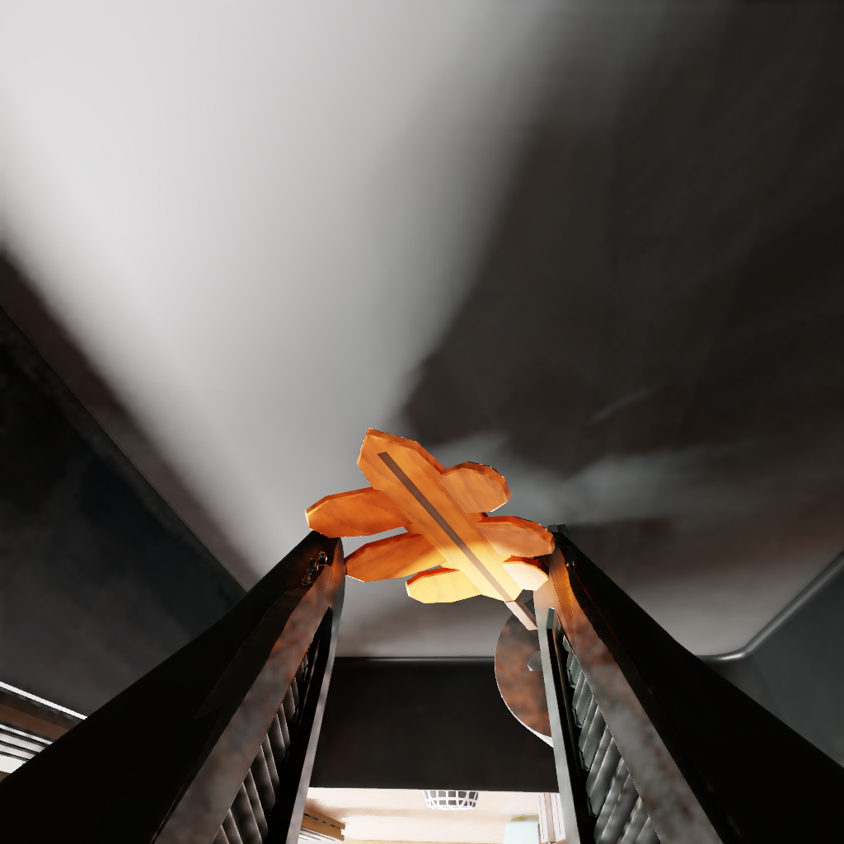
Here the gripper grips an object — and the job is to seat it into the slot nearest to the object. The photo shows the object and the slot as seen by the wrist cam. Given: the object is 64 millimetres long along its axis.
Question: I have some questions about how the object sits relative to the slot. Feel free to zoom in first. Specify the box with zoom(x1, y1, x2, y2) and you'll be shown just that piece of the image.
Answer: zoom(400, 510, 630, 740)
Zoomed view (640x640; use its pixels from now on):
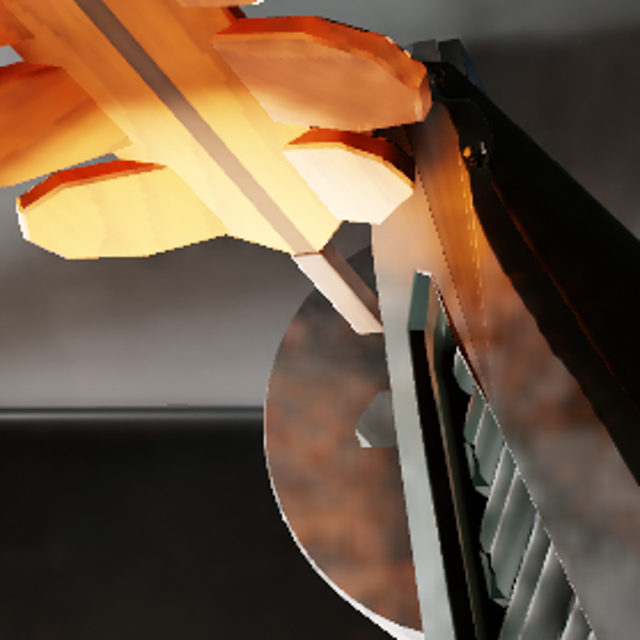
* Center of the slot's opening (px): [451, 415]
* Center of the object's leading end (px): [372, 321]
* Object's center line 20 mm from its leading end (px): [266, 198]
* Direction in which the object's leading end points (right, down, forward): [0.48, 0.64, 0.60]

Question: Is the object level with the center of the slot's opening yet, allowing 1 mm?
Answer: No
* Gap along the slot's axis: 5.0 mm
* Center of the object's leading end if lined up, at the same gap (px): [434, 394]

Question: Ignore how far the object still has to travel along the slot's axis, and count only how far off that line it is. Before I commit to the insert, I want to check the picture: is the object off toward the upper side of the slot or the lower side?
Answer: It's off toward the upper side in the picture.

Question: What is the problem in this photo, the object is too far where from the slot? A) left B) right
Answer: A

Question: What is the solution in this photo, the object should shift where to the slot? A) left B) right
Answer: B

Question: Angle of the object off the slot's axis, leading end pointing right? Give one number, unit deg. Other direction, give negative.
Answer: +3.7

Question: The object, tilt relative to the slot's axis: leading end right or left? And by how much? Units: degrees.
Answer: 3.7° right

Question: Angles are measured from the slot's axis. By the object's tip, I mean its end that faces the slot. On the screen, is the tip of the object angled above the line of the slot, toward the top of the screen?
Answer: No

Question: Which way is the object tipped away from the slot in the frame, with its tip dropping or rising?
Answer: dropping
